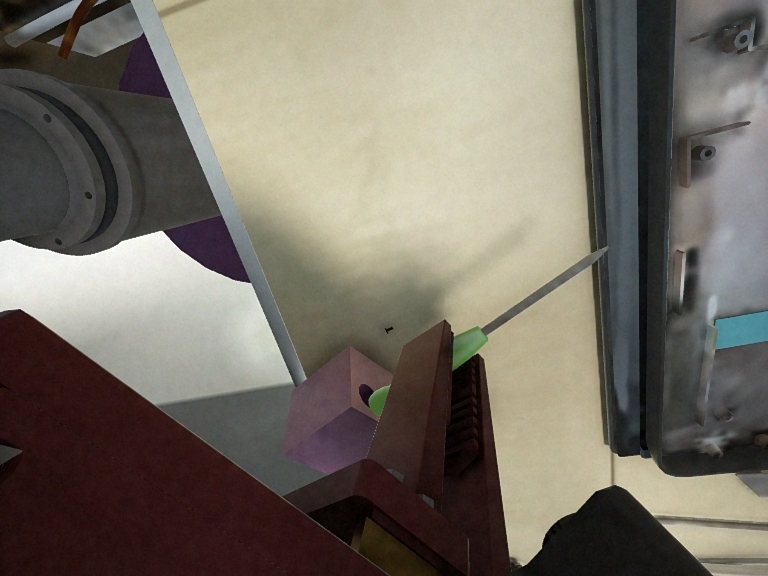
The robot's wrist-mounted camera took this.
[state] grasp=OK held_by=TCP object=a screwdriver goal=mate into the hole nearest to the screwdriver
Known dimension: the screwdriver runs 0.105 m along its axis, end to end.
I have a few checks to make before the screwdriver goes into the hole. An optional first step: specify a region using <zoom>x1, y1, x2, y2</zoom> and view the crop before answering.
<zoom>290, 360, 420, 490</zoom>
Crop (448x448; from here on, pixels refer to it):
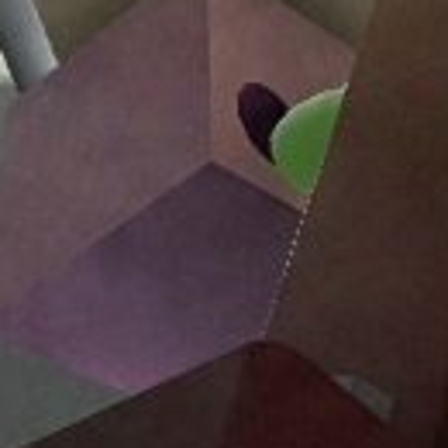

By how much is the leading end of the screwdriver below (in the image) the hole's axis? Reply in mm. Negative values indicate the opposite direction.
+5.2

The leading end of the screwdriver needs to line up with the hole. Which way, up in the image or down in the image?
up

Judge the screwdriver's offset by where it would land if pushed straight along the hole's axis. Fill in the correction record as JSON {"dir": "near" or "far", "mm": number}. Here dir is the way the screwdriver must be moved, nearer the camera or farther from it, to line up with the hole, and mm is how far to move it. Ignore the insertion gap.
{"dir": "far", "mm": 9.6}

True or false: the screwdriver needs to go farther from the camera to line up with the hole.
True

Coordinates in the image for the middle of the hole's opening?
(270, 124)

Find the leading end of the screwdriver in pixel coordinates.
(293, 160)

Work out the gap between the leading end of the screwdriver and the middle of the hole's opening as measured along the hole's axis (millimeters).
5.8 mm

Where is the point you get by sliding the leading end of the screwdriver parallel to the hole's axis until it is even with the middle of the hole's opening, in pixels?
(259, 183)
